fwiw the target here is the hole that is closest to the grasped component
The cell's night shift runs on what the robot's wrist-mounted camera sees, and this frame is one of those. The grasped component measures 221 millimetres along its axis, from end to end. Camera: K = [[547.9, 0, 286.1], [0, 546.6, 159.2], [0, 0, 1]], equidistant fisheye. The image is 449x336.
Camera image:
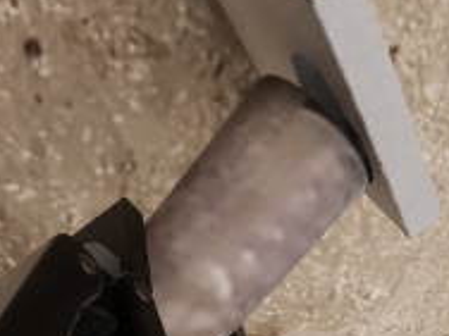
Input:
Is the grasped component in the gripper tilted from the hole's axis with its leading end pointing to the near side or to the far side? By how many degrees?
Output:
13° to the far side
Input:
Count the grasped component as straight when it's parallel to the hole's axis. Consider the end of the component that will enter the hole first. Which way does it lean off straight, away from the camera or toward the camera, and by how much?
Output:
Away from the camera, 13°
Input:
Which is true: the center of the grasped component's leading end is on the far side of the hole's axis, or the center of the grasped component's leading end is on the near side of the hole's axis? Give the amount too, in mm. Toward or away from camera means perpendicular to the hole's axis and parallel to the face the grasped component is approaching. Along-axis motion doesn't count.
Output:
Can't tell exactly from this view: probably between 11.0 mm to the near side and 6.0 mm to the far side. I'd look again from closer, or from another side.
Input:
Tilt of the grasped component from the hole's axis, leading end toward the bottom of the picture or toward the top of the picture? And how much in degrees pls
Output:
15° up
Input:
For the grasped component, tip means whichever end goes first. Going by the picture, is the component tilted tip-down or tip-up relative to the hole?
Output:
tip-up
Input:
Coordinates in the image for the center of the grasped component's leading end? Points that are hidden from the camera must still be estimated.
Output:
[312, 134]
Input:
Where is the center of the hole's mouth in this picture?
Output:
[332, 119]
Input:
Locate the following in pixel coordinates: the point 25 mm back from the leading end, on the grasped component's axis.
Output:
[266, 189]
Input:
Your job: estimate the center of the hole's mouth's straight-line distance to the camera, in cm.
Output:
19.0 cm
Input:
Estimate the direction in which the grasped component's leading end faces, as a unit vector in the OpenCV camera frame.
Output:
[0.61, -0.73, 0.31]
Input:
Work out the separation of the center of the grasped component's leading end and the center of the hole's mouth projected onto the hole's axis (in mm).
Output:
9.4
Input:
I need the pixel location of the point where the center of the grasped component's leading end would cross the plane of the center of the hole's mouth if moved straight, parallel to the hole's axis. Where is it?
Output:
[335, 119]
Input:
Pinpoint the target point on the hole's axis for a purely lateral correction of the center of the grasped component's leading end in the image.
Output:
[310, 134]
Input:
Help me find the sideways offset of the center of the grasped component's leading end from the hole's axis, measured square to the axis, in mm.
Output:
3.7
